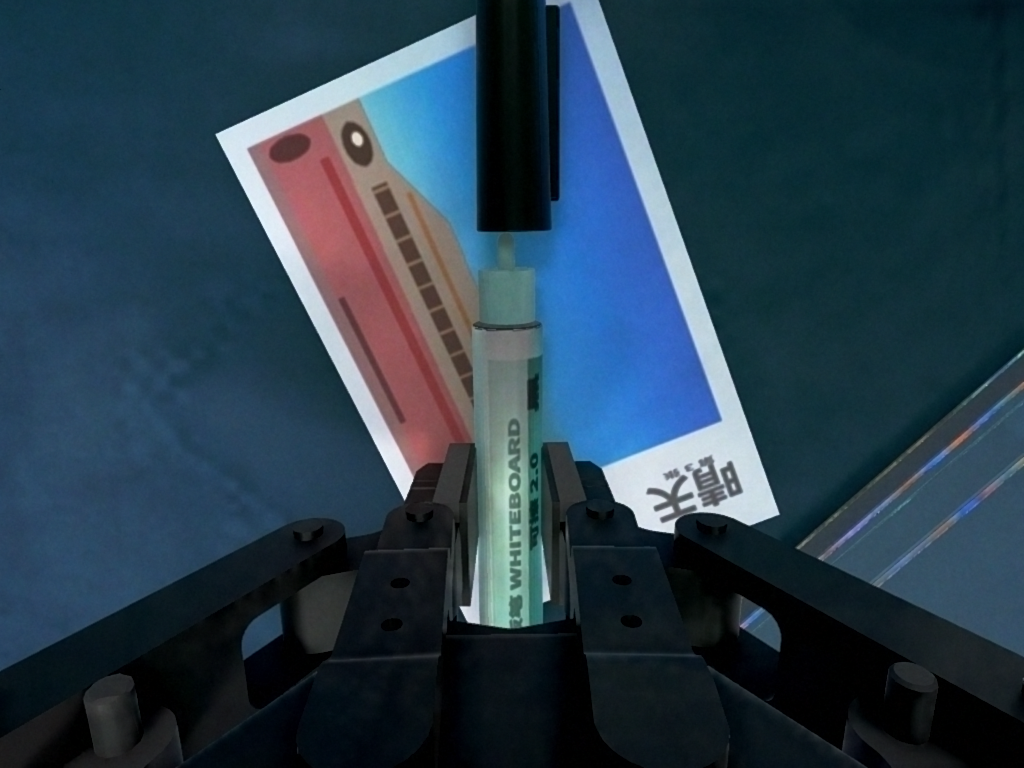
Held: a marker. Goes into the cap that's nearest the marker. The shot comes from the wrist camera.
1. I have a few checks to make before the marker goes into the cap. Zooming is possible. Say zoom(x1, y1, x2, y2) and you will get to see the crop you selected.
zoom(370, 210, 590, 430)
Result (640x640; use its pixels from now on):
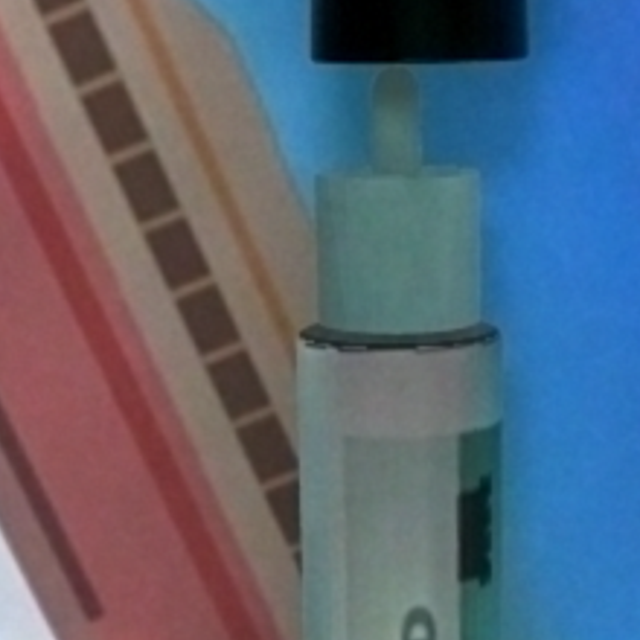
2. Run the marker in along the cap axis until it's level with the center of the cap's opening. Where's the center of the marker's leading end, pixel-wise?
(395, 60)
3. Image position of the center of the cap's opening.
(419, 60)
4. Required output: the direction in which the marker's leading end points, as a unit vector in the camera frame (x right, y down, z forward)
[-0.01, -0.97, -0.25]
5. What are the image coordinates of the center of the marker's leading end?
(395, 65)
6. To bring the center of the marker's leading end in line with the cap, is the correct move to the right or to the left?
Right
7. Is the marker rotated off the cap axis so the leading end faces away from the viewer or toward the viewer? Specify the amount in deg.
1° away
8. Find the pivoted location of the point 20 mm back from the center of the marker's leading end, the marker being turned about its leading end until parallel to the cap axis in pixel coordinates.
(400, 331)
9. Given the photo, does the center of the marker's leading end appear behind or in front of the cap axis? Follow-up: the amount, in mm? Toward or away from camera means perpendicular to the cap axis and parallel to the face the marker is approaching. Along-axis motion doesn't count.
Hard to tell from this view: probably between 10.0 mm in front and 19.0 mm behind. A closer look or another angle would help.
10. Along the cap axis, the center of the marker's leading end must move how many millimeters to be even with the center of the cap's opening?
0.3 mm
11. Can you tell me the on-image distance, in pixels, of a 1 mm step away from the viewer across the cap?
0.4
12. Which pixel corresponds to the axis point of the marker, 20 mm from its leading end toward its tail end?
(399, 331)
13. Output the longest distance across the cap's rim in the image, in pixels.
186
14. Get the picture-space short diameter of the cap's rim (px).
6
